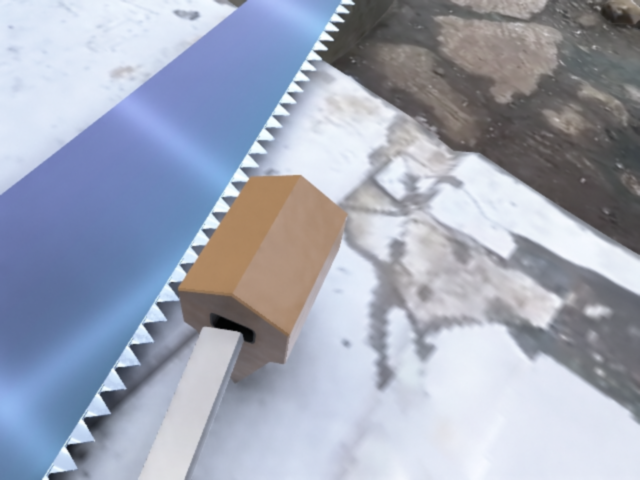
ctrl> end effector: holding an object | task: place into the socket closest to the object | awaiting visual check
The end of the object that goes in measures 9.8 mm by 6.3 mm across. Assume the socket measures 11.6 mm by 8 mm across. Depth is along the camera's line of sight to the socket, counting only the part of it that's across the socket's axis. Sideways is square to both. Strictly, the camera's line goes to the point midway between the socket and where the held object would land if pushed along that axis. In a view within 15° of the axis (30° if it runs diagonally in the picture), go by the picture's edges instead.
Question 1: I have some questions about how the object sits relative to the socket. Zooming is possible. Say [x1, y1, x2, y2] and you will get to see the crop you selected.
[110, 230, 320, 440]
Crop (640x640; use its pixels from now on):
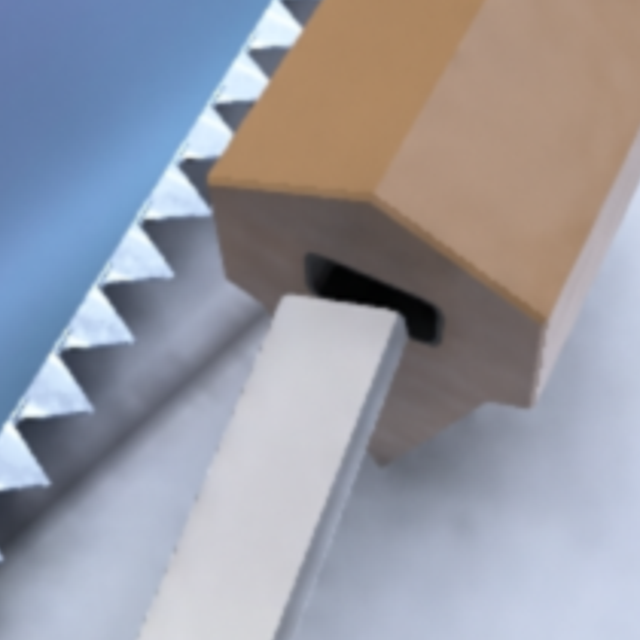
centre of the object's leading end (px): [347, 313]
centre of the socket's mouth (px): [373, 300]
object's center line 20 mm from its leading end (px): [249, 560]
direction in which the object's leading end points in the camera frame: [0.26, -0.80, 0.54]
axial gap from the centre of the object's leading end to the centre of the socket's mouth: 4 mm
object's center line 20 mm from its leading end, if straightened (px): [217, 545]
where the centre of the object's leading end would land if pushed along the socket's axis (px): [373, 266]
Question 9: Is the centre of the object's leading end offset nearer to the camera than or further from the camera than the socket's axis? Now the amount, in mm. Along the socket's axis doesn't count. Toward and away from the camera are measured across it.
nearer, 6 mm
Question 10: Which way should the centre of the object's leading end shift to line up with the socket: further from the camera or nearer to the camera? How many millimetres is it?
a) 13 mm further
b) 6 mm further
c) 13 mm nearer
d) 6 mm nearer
b
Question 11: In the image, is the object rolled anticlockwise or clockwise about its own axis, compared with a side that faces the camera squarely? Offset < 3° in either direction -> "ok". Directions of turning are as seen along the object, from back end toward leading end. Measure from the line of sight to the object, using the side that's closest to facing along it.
anticlockwise
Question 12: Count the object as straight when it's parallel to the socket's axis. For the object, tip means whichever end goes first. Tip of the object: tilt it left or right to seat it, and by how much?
Right by 7.2°
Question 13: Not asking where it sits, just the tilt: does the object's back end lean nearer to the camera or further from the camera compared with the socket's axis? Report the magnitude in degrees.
further, 0.9°
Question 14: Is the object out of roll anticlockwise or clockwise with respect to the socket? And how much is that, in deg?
anticlockwise, 5.7°
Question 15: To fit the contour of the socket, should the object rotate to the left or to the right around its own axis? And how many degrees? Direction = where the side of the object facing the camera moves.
right, 5.7°
